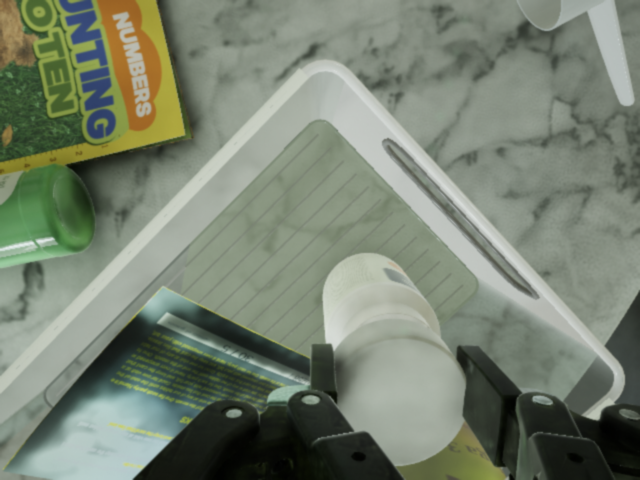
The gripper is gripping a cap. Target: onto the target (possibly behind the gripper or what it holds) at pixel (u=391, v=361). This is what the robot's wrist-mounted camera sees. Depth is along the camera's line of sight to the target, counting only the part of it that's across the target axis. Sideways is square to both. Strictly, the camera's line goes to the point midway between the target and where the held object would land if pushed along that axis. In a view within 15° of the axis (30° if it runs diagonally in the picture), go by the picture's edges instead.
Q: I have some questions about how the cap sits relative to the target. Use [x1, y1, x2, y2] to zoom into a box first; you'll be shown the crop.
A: [240, 230, 490, 480]
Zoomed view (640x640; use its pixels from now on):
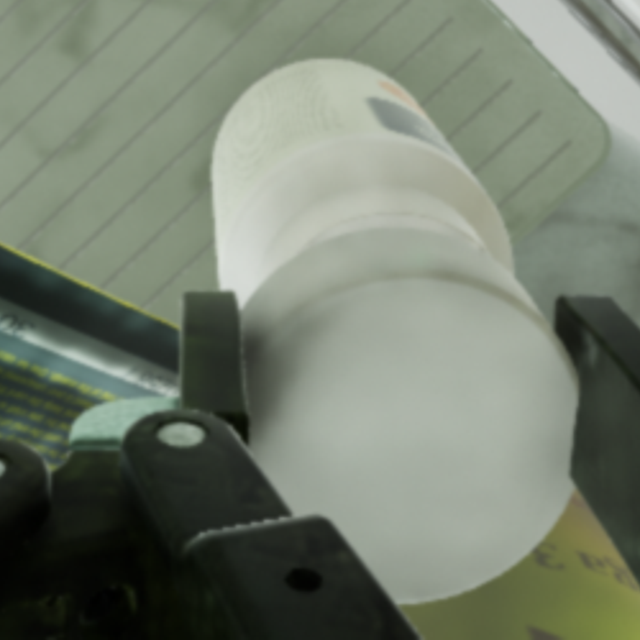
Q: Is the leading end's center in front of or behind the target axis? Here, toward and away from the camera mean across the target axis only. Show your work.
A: Leading end at [385, 385], target at [388, 336]
Gap along the axis ≈ 20.7 mm
Pushed straight on, it lands at [363, 323]
Its miss has a component of 20.8 px toward the viewer
Scale that way ≈ 5.96 px/mm
Offset = 20.8 / 5.96 = 3.5 mm
Final answer: In front
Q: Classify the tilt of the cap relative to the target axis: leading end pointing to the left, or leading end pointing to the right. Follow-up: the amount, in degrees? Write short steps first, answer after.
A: Leading end at [385, 385]
10 mm back along its center line: [398, 421]
If it were straight, that would be at [397, 421]
The difference has a component of 0.3 px to the right
At about 7.6 px/mm, that's 0.3 / 7.6 = 0.0 mm
Its rear end leans asin(0.0 / 10) = 0° that way
Final answer: 0°
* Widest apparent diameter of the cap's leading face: 336 px
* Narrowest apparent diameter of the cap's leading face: 306 px
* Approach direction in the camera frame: [-0.02, -0.18, 0.98]
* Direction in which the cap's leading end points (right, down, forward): [-0.03, -0.19, 0.98]
